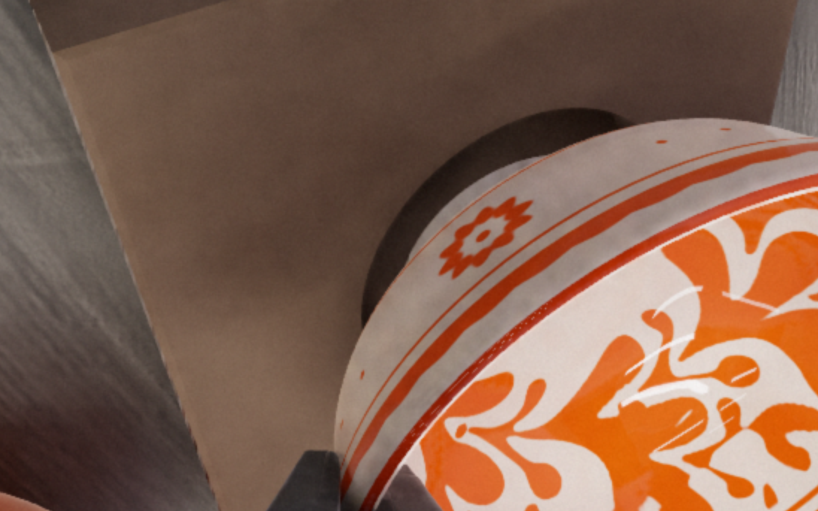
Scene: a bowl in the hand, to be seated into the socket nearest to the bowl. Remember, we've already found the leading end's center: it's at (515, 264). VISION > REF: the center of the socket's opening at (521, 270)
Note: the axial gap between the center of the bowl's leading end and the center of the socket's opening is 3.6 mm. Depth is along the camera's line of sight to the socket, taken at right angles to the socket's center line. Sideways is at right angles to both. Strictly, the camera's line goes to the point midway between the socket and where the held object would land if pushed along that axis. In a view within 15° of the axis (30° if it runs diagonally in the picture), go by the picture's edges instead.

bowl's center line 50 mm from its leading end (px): (656, 448)
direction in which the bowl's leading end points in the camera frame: [-0.33, -0.65, 0.68]
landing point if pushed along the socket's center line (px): (506, 254)
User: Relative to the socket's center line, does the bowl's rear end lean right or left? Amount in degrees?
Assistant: left, 4°
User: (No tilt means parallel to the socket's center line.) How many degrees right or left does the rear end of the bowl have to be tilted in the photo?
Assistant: 4° right.
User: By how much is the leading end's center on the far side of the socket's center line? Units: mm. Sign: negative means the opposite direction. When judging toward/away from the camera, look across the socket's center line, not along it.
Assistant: -6.7
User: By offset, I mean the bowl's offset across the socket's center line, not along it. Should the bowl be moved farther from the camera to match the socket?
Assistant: Yes
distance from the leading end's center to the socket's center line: 6.7 mm
